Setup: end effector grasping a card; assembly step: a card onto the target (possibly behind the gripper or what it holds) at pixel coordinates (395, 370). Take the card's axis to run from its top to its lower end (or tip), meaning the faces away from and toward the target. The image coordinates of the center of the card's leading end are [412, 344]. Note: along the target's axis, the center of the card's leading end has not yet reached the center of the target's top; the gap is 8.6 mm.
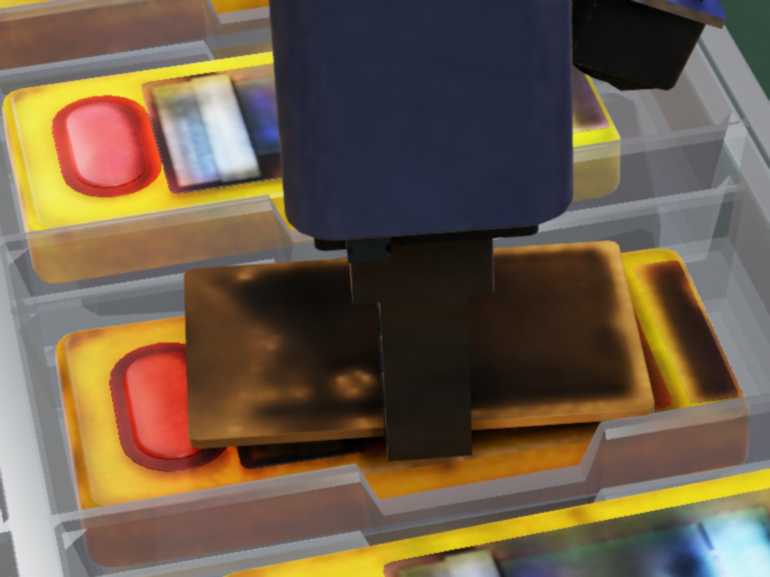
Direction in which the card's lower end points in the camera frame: [0.03, 0.81, 0.59]
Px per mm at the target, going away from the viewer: 3.2
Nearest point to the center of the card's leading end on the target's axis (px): [393, 336]
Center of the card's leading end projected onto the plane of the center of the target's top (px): [413, 379]

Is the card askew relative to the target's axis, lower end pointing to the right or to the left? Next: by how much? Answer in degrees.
0°

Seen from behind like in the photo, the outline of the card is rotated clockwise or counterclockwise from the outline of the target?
clockwise

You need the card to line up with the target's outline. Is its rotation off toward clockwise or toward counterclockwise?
It's off toward clockwise.

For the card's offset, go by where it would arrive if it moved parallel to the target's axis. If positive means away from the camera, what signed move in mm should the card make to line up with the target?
+3.0 mm

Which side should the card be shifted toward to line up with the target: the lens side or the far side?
the far side

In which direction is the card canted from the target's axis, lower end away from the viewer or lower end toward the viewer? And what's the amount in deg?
Toward, 1°

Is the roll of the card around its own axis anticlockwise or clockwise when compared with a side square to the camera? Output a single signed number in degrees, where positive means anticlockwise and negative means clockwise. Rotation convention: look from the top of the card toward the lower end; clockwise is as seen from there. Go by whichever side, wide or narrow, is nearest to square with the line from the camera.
3
